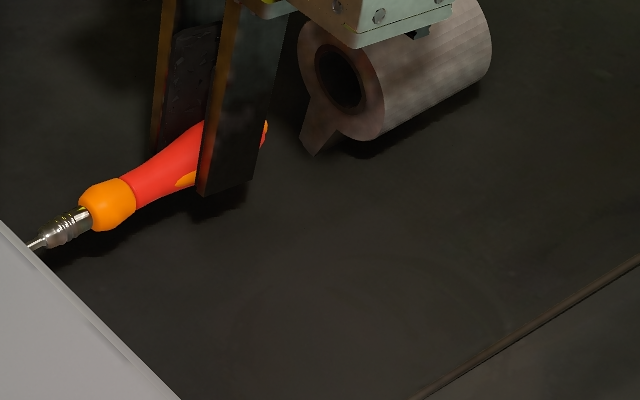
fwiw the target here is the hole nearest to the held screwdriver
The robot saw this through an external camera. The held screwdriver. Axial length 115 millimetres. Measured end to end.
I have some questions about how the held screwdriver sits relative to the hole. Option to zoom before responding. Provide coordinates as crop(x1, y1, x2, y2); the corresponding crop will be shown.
crop(70, 0, 450, 380)
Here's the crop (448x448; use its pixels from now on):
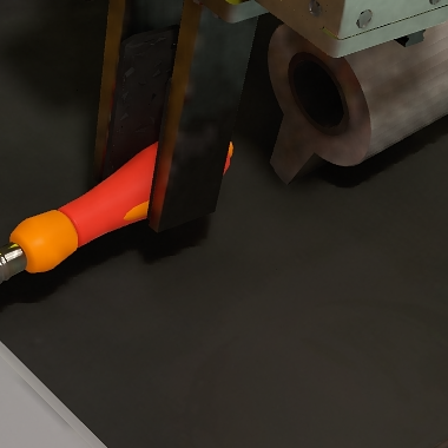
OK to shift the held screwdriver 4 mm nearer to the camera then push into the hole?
Yes. It's already straight, so go ahead.
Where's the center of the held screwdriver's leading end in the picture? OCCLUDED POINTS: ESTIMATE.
[228, 142]
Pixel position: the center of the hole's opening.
[318, 94]
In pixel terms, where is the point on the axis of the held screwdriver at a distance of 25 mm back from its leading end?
[165, 175]
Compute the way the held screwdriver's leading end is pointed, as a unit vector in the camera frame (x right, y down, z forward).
[0.76, -0.44, 0.48]
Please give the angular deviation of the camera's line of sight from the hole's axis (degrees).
59
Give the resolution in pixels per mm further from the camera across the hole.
1.6
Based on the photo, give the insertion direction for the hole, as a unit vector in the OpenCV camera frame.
[0.76, -0.43, 0.49]
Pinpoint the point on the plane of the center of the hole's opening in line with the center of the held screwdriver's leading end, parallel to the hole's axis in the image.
[311, 96]
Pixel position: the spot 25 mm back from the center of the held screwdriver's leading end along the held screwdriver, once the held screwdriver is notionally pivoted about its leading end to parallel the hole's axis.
[165, 175]
